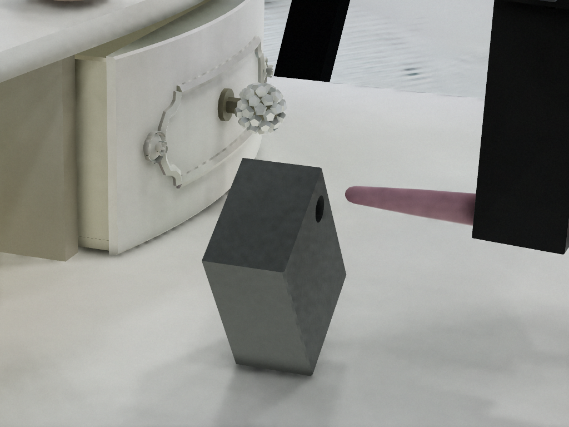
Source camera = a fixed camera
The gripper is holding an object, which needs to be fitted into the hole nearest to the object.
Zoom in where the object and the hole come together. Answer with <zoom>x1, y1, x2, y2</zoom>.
<zoom>260, 90, 450, 280</zoom>
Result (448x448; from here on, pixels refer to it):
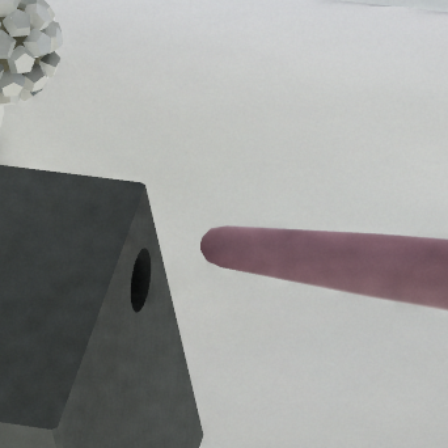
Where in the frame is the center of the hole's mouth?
(140, 280)
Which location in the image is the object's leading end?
(203, 243)
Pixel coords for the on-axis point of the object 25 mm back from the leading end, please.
(380, 266)
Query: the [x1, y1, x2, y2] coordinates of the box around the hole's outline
[130, 248, 151, 312]
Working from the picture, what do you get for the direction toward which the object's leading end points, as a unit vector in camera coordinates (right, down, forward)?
[-0.94, -0.12, 0.33]
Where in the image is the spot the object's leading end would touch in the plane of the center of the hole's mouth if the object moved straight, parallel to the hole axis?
(156, 237)
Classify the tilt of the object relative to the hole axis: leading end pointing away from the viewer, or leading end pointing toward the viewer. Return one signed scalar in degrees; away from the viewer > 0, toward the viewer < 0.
1
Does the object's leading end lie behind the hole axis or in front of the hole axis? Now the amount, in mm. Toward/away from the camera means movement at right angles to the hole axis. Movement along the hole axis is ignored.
behind, 4.8 mm
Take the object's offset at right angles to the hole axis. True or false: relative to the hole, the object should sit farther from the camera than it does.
False
